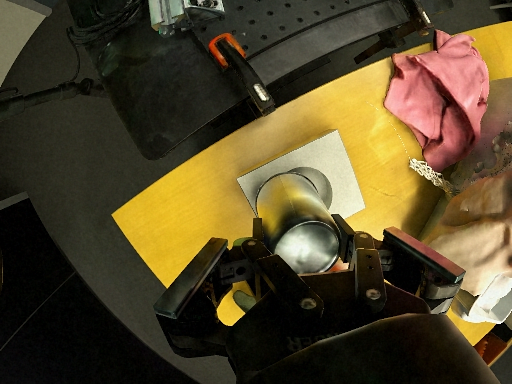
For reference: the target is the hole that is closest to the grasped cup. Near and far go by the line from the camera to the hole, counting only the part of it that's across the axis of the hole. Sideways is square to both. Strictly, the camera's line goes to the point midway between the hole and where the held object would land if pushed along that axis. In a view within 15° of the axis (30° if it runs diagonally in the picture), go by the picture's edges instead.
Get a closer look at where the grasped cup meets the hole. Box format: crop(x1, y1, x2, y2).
crop(220, 120, 370, 270)
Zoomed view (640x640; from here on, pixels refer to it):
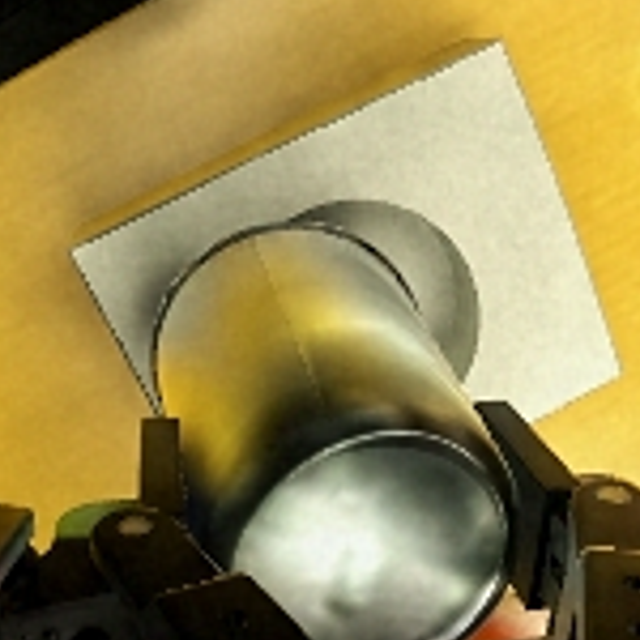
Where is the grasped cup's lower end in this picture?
(288, 355)
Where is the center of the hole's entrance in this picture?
(354, 332)
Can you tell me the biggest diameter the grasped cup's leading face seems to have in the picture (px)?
275
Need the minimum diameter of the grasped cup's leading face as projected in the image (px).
254
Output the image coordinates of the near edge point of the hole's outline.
(288, 218)
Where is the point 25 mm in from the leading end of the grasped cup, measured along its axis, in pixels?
(305, 396)
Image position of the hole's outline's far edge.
(412, 436)
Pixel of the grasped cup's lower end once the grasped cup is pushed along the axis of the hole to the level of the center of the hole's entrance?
(275, 327)
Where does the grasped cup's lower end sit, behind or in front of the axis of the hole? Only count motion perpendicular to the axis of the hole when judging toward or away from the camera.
in front
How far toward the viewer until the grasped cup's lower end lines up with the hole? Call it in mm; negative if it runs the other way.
-12.2
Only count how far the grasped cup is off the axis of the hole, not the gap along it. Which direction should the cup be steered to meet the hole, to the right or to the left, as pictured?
It should be steered to the right.
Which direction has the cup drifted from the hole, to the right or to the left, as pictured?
It has drifted to the left.
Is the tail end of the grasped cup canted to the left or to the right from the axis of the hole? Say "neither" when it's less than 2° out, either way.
neither
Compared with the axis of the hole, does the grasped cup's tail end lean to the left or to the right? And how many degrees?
0.9° left
